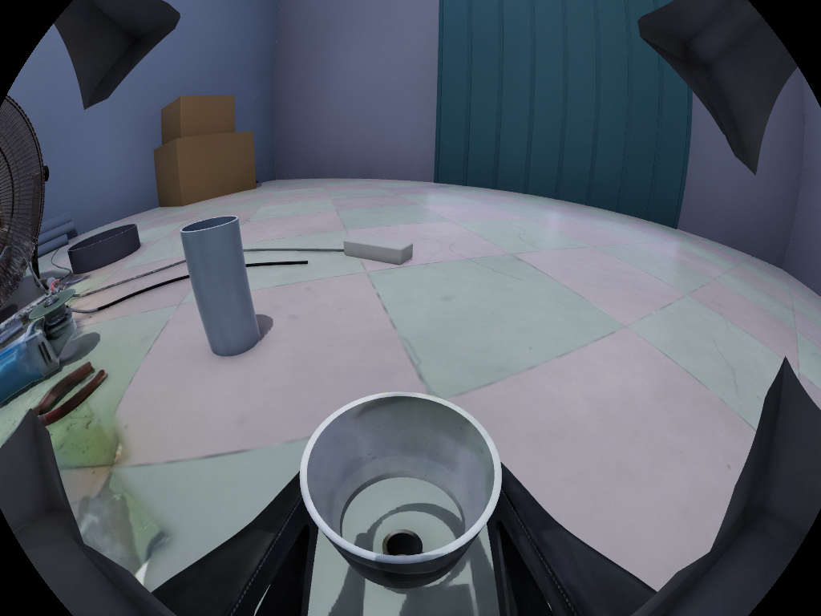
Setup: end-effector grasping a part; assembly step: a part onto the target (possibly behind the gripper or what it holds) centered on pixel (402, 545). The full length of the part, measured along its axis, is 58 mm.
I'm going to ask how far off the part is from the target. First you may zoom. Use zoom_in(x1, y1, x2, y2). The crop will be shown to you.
zoom_in(310, 416, 510, 616)
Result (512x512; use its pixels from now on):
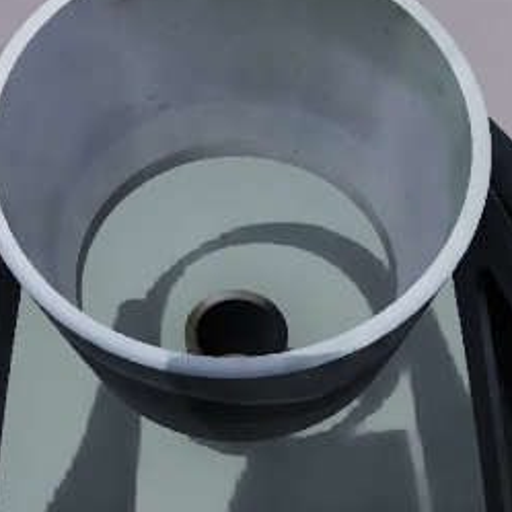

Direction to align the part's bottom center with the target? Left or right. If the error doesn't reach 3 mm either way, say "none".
none

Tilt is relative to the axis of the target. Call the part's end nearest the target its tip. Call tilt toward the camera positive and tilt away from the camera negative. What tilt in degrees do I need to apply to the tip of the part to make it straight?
+5°

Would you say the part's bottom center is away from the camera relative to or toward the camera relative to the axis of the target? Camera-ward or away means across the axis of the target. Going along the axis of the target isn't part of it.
away

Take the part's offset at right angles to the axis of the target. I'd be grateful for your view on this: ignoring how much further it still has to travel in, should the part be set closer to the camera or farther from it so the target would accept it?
closer

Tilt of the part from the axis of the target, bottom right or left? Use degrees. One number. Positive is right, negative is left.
1
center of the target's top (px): [236, 332]
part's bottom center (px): [236, 286]
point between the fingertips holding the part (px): [235, 158]
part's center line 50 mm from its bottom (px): [232, 158]
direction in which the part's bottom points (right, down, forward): [-0.01, 0.84, 0.54]
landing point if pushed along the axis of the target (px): [236, 318]
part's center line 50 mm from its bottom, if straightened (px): [239, 126]
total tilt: 5°
